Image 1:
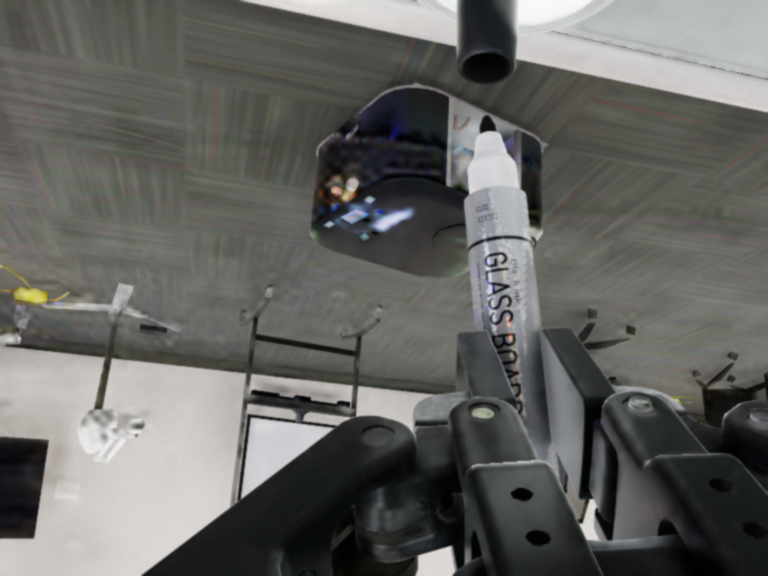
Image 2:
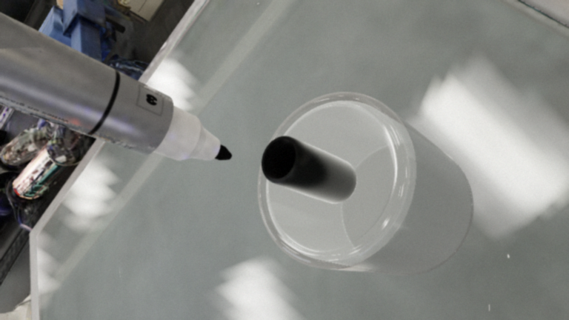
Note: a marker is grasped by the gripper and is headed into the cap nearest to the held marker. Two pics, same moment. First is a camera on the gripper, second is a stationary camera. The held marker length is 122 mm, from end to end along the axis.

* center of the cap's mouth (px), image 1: [486, 67]
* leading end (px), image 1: [486, 116]
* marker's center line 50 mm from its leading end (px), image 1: [504, 297]
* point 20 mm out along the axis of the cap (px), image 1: [485, 130]
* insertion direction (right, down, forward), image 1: [0.06, -0.94, 0.34]
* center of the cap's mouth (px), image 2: [279, 158]
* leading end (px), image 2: [230, 156]
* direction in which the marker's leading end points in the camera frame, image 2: [0.66, 0.32, 0.68]
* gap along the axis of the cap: 18.6 mm
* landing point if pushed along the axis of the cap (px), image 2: [271, 171]
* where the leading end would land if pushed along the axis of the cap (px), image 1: [487, 57]
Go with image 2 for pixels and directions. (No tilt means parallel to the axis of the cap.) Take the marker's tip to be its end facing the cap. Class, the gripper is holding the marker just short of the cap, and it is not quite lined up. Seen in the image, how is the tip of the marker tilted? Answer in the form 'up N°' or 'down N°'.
down 3.0°
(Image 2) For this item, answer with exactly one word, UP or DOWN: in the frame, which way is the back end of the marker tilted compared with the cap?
UP
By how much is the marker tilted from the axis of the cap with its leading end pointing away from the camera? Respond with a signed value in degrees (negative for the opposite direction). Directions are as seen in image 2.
-5.4
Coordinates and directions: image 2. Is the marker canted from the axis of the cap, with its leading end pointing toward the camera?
yes
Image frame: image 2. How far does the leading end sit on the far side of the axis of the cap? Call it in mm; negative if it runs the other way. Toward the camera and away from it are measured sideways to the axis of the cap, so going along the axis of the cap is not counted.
1.1
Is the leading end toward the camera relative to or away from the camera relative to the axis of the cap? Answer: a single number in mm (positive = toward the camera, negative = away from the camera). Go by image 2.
-1.1
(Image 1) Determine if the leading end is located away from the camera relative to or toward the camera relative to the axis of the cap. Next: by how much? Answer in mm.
toward, 4.8 mm
